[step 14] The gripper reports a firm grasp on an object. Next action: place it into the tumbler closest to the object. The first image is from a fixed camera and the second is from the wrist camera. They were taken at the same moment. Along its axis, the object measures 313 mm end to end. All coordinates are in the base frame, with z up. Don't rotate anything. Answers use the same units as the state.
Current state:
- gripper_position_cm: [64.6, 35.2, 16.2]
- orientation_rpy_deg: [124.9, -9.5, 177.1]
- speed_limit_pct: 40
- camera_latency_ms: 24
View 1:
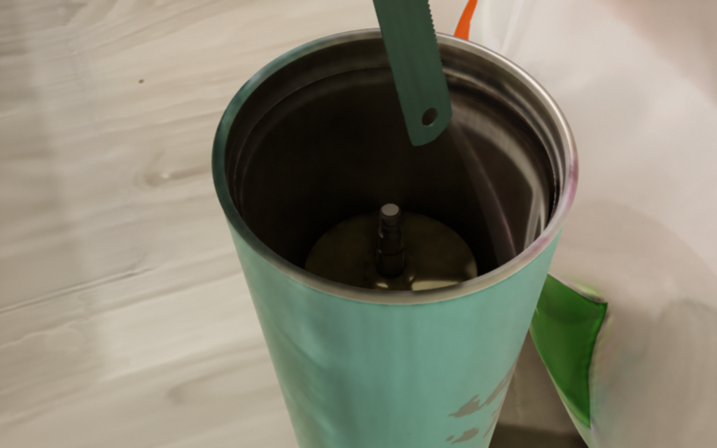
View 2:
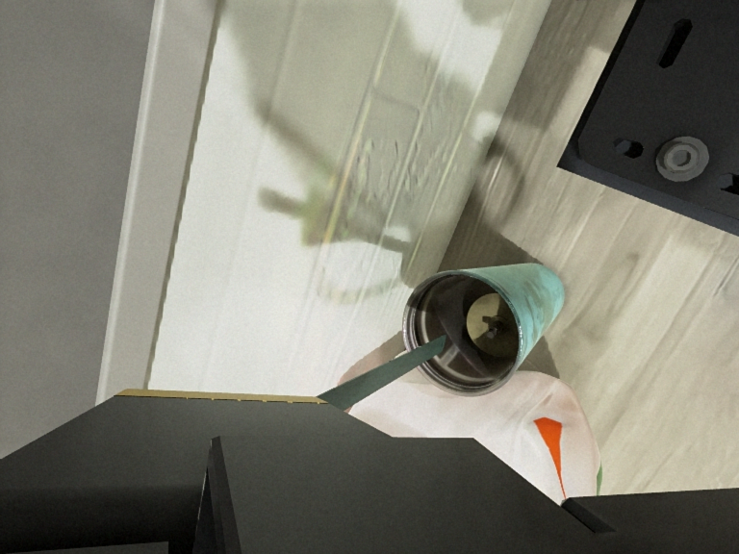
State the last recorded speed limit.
40%
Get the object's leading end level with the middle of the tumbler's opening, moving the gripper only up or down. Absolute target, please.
[64.6, 35.2, 15.7]
